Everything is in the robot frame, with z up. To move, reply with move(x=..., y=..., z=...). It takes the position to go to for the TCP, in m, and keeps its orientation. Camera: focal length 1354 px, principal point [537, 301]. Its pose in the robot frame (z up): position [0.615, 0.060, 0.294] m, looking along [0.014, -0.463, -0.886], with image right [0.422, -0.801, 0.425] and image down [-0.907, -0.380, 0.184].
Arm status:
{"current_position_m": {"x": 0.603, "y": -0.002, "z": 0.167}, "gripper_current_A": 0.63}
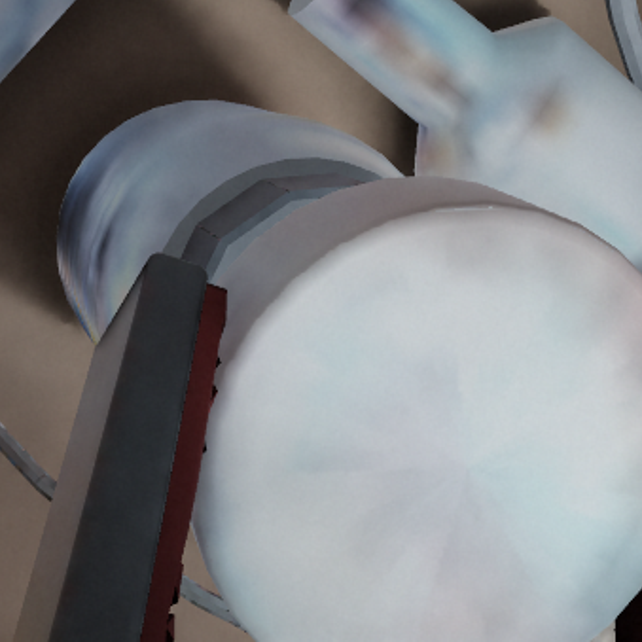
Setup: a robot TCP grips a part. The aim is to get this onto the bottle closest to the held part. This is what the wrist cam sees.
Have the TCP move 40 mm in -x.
move(x=0.563, y=-0.002, z=0.167)
